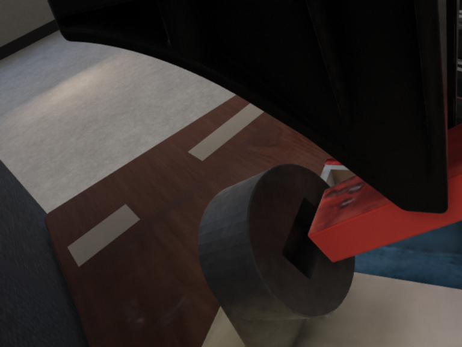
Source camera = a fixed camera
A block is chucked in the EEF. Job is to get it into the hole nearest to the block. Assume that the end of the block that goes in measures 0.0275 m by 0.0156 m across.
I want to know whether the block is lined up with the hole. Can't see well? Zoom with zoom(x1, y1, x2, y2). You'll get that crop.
zoom(202, 87, 462, 347)
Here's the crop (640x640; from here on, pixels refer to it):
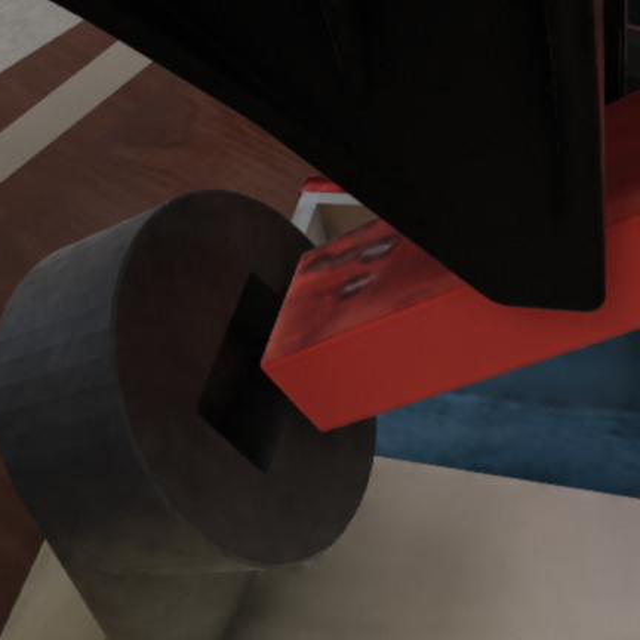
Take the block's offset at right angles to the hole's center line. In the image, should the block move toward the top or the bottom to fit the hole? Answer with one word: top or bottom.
bottom
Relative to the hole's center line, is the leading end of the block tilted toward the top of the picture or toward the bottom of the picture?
Down
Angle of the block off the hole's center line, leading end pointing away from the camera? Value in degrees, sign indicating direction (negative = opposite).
-3
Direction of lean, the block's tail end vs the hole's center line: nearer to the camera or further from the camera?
Further
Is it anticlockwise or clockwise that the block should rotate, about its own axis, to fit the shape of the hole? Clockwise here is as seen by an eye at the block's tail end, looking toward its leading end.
Anticlockwise
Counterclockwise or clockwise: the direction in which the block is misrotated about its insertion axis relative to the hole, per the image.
clockwise
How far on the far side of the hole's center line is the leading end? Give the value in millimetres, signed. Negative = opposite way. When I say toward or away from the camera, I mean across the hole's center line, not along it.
6
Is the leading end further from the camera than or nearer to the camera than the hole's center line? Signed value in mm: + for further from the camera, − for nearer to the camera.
6
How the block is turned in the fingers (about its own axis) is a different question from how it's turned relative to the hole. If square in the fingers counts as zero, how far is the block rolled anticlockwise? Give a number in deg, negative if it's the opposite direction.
6
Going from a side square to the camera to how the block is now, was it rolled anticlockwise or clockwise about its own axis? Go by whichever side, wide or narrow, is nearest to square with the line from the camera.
Anticlockwise
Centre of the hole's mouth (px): (258, 368)
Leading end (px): (308, 339)
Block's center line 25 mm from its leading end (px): (446, 283)
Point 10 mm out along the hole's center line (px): (308, 356)
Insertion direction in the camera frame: [-0.61, 0.29, 0.74]
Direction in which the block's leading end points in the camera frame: [-0.62, 0.40, 0.67]
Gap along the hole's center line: 6 mm
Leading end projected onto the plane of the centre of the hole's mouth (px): (279, 347)
